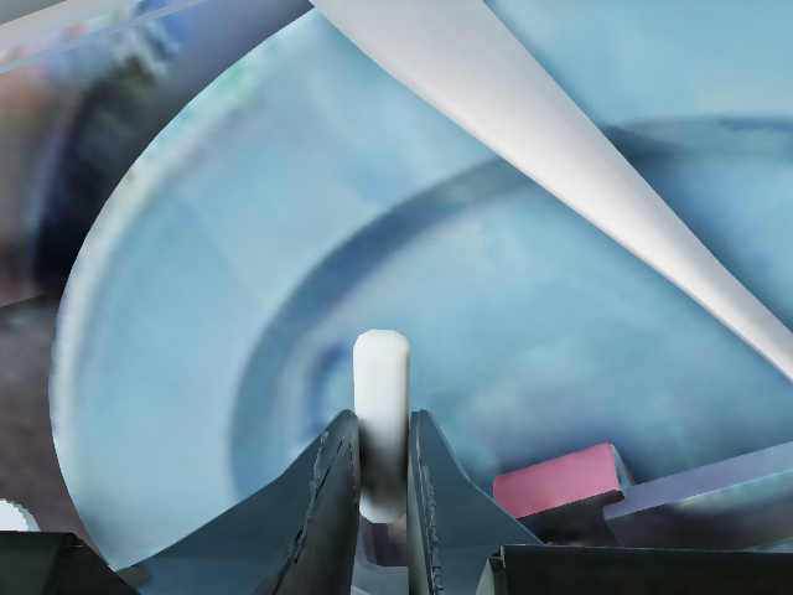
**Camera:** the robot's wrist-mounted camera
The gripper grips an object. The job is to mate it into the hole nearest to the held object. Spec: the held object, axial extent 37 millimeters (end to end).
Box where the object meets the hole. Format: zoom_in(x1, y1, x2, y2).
zoom_in(240, 325, 510, 595)
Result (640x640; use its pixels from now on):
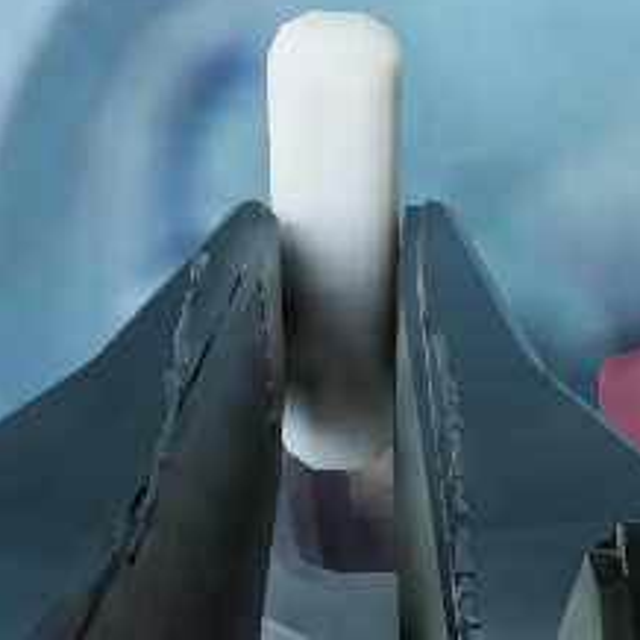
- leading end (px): (338,449)
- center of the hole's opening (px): (375,508)
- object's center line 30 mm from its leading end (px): (335,115)
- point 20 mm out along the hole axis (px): (351,317)
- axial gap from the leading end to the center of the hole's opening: 3 mm
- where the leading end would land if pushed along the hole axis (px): (342,473)
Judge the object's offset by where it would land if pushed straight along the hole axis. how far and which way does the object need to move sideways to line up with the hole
2 mm right
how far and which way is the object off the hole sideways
2 mm left
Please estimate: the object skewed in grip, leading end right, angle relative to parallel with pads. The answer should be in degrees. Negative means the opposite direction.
0
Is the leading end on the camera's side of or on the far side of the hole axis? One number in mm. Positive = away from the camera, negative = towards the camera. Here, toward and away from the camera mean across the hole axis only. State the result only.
+3
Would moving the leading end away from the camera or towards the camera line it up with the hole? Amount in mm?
towards, 3 mm
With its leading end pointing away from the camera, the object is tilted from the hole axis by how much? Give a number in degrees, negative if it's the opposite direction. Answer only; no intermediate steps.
-5
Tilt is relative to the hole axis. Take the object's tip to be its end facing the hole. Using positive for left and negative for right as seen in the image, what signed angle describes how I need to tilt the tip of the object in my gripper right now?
-5°
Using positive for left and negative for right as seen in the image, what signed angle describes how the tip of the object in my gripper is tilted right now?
5°
